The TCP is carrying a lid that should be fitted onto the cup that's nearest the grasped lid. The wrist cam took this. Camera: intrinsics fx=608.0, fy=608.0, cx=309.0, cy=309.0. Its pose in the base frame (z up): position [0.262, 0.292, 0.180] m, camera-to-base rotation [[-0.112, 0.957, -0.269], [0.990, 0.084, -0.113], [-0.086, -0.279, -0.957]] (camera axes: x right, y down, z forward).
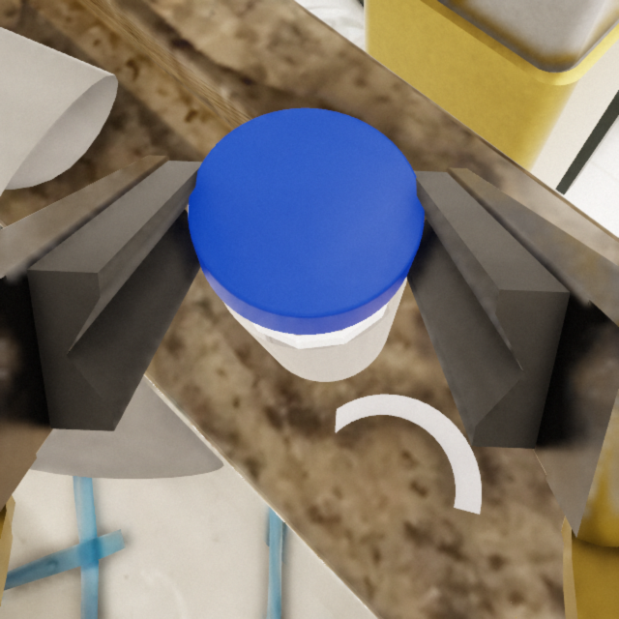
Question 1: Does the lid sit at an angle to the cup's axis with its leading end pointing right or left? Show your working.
Leading end at (305, 229)
10 mm back along its center line: (306, 205)
If it were straight, that would be at (301, 208)
The difference has a component of 6.0 px right
At about 5.23 px/mm, that's 6.0 / 5.23 = 1.1 mm
Its back end leans asin(1.1 / 10) = 6° that way, so its leading end points left
Final answer: left
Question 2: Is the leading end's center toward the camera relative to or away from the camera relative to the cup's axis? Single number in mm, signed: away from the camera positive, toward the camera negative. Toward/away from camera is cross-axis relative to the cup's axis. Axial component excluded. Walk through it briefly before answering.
Leading end at (305, 229), cup at (311, 255)
Gap along the axis ≈ 10.4 mm
Pushed straight on, it lands at (310, 248)
Its miss has a component of 7.2 px away from the camera
Scale that way ≈ 4.18 px/mm
Offset = 7.2 / 4.18 = 1.7 mm
Final answer: 1.7
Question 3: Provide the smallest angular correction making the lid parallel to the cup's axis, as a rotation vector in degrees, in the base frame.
[6, 4, 0]
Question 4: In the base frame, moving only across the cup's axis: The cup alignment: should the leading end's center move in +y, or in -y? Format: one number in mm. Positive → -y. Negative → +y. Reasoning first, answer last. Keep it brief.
Move right ≈ -0.1 mm, along [-0.31, 0.95, 0.00]
Move away from the camera ≈ -1.7 mm, along [-0.95, -0.31, 0.00]
y: -0.1 × 0.95 + -1.7 × -0.31 = 0.4 mm
Final answer: -0.4
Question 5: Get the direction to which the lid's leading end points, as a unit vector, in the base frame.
[0.07, -0.10, -0.99]
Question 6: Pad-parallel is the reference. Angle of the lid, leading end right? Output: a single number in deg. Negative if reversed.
0
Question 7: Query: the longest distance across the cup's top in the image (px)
178
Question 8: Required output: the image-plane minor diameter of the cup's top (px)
163
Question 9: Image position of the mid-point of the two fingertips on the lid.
(306, 211)
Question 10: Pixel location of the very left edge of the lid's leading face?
(196, 248)
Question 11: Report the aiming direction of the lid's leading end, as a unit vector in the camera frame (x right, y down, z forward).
[-0.02, 0.34, 0.94]
